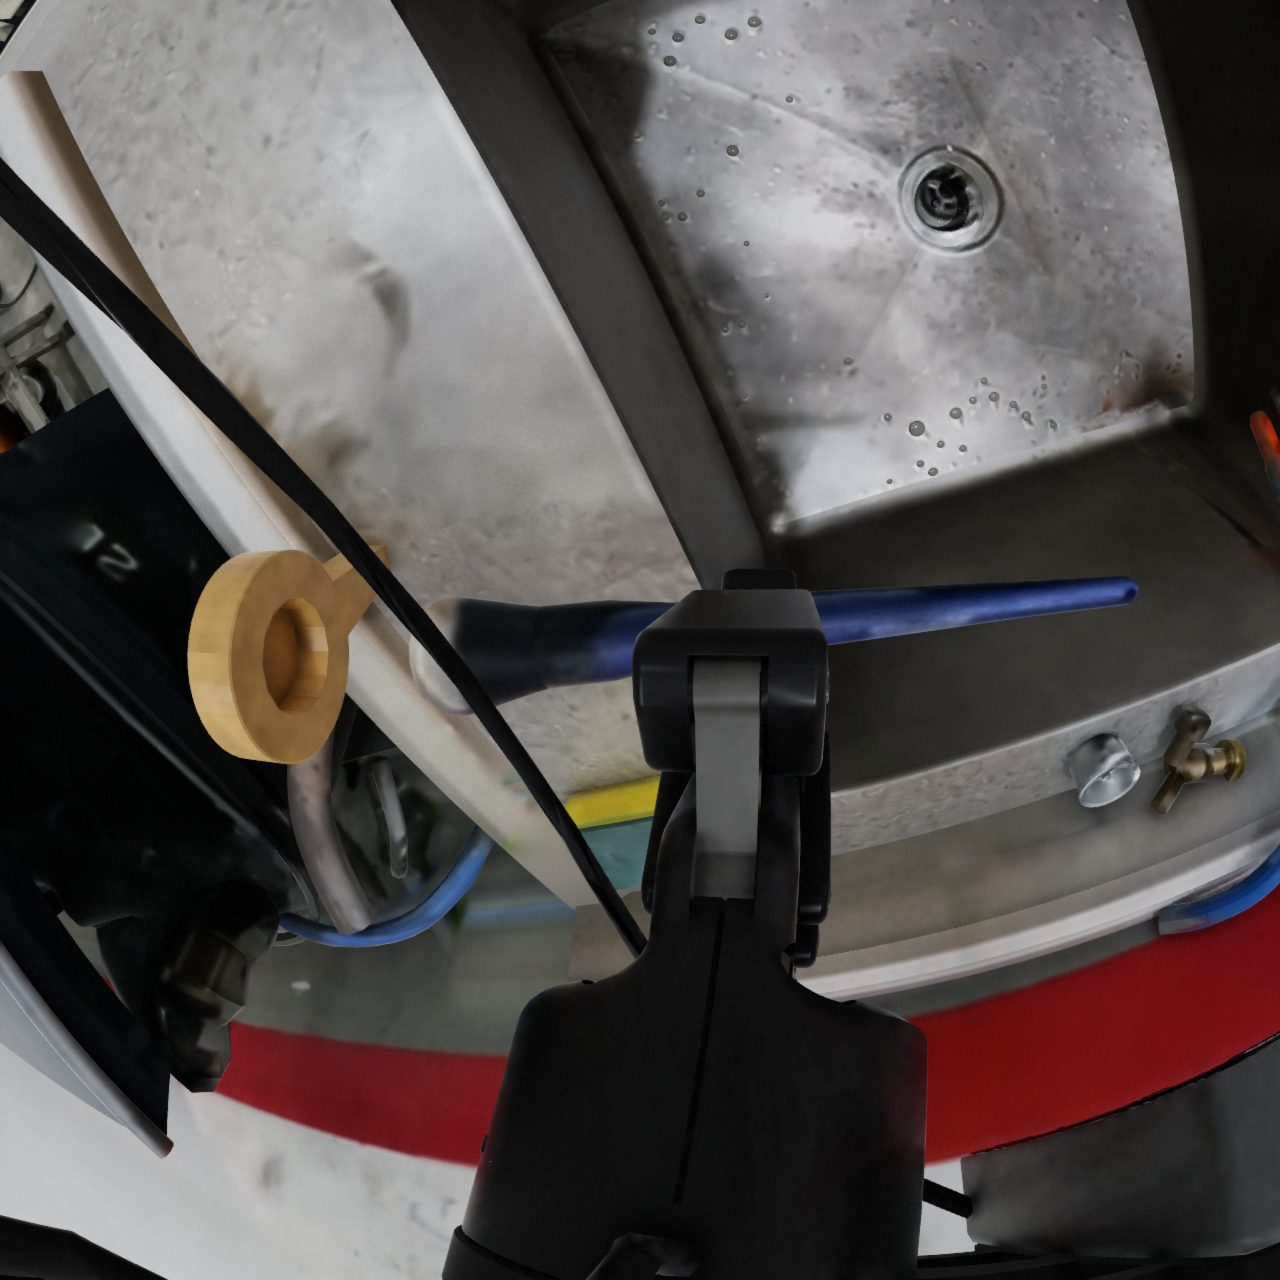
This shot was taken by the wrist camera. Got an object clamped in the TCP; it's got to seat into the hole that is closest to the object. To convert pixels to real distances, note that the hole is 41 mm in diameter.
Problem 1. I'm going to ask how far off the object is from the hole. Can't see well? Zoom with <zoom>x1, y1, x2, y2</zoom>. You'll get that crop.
<zoom>210, 410, 720, 920</zoom>
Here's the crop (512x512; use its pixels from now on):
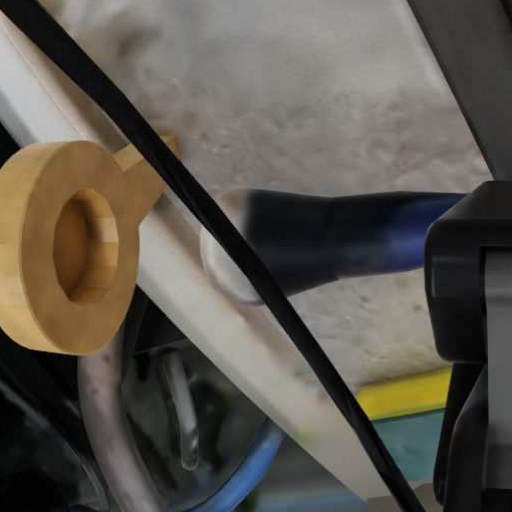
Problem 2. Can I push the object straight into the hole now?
Not yet. Tilt the object's tail end 6.2 deg toward the bottom of the picture and 3.7 deg away from the viewer, pivoting on its leading end. Shift the object 0.8 mm toward the bottom of the picture and 11.8 mm toward the viewer. Then slide it straight in.
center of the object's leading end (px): (220, 249)
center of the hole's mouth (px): (87, 248)
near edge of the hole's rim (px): (52, 247)
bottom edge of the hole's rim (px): (87, 308)
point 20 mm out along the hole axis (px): (135, 249)
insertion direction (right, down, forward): [-1.00, -0.01, 0.08]
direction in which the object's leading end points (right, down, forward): [-0.99, 0.10, 0.14]
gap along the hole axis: 46.5 mm
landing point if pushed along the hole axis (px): (106, 246)
